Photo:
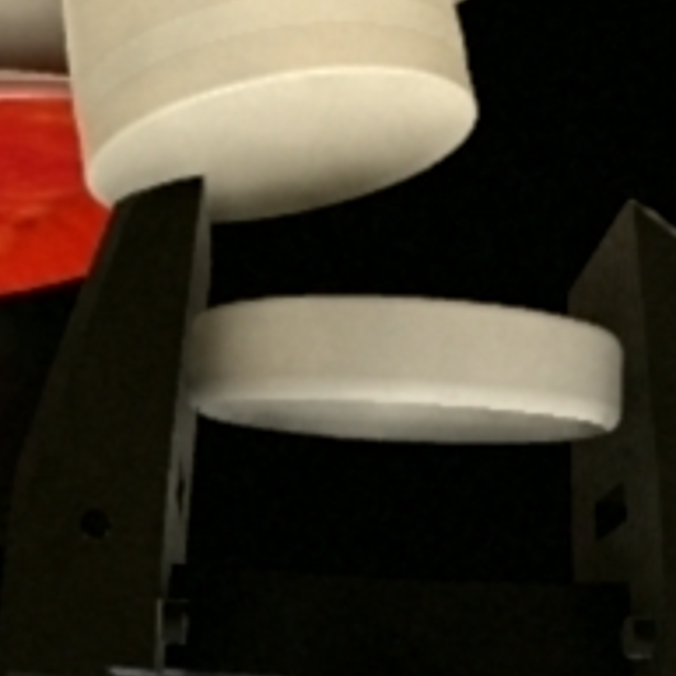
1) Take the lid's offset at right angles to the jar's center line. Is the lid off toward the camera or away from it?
away

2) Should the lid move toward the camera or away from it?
toward

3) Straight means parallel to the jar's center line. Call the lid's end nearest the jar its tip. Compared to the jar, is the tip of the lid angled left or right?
Right.

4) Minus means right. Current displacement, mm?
-8.3 mm
